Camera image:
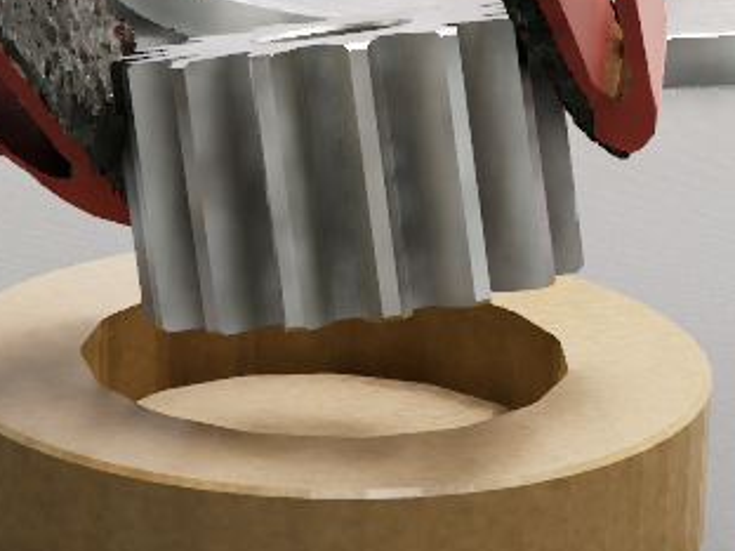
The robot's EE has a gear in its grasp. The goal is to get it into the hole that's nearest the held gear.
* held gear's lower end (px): (365, 292)
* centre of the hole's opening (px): (325, 352)
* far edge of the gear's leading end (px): (370, 262)
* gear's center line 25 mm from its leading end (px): (331, 33)
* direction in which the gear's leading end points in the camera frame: [0.13, 0.99, 0.10]
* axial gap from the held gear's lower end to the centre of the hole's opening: 9 mm
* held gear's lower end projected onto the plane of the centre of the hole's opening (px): (362, 380)
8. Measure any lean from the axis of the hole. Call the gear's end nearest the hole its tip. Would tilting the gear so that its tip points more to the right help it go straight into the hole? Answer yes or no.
no
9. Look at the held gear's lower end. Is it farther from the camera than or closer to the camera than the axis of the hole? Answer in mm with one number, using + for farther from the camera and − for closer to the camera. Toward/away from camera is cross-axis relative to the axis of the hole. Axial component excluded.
-8
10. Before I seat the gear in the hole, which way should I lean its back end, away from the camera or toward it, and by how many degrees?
Toward the camera, by 10 degrees.
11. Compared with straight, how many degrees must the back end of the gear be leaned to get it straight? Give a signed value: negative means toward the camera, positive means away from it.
-10°
